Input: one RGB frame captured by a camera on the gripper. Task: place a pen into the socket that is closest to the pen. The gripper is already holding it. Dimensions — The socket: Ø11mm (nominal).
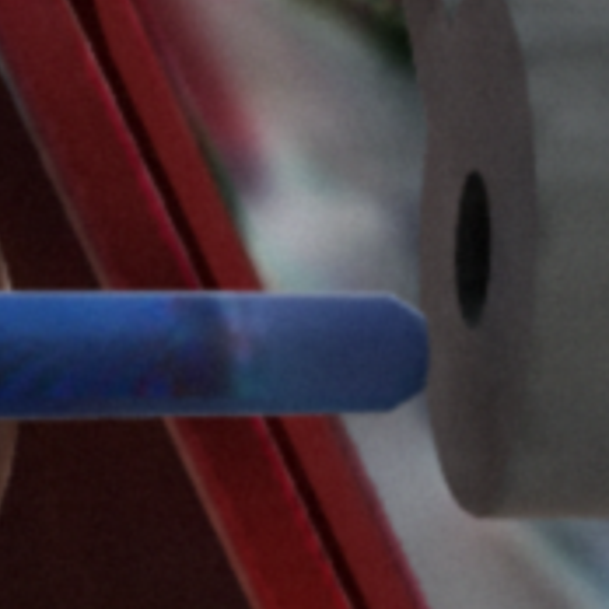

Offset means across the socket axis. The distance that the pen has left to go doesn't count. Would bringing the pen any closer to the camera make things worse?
Yes

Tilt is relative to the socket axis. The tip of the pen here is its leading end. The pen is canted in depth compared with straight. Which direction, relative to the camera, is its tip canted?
Toward the camera
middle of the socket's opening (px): [472, 249]
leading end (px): [424, 352]
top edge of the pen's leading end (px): [424, 300]
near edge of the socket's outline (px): [490, 248]
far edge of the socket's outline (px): [455, 250]
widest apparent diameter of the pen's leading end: 103 px
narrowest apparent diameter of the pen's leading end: 13 px
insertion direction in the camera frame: [0.99, 0.01, 0.12]
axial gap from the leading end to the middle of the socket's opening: 4.4 mm
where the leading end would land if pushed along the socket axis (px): [489, 353]
